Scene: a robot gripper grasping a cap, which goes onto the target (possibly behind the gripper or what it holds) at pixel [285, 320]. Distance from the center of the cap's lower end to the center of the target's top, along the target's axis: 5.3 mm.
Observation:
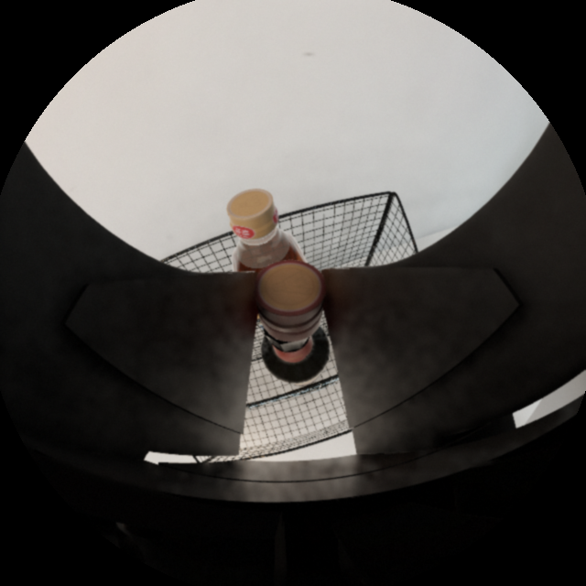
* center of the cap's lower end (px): x=291, y=315
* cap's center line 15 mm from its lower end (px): x=290, y=297
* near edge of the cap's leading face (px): x=300, y=342
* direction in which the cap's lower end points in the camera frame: [0.02, 0.62, 0.78]
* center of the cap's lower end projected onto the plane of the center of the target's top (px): x=291, y=318
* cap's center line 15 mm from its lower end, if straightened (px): x=288, y=303
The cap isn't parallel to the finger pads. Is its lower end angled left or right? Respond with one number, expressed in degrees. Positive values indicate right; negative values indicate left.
1
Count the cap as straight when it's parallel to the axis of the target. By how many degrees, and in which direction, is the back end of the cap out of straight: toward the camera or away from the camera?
11°, away from the camera
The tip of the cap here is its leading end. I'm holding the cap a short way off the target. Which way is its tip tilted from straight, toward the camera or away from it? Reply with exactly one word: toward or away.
toward
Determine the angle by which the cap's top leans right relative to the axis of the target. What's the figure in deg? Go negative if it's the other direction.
6
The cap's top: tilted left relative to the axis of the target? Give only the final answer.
no
